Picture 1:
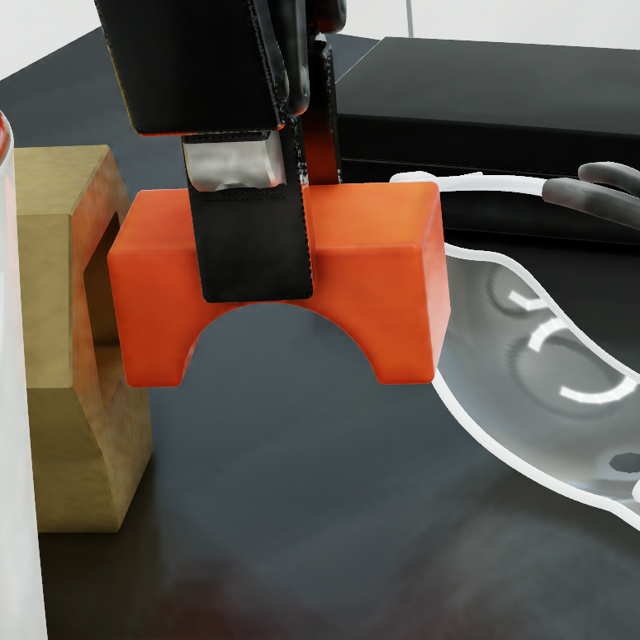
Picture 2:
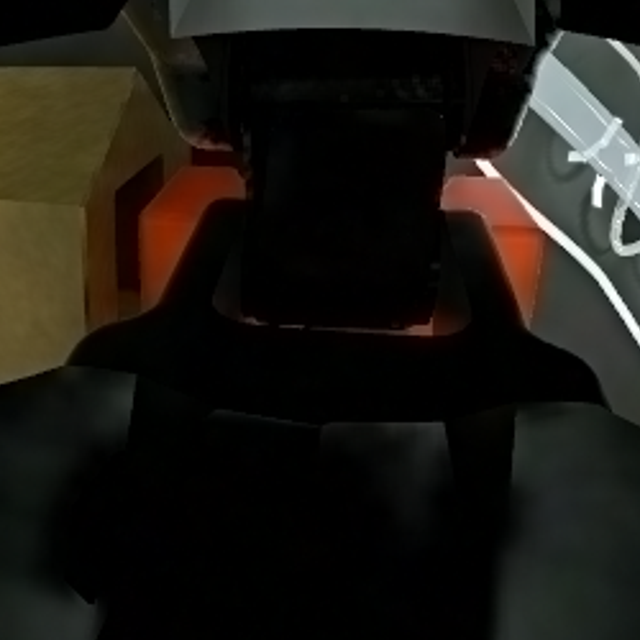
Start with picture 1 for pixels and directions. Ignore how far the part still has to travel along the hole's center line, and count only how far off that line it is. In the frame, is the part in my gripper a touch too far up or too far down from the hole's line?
up

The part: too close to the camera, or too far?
Too close

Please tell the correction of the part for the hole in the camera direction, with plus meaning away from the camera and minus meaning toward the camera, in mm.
+3.0 mm

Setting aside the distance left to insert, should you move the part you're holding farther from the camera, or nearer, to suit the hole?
Farther
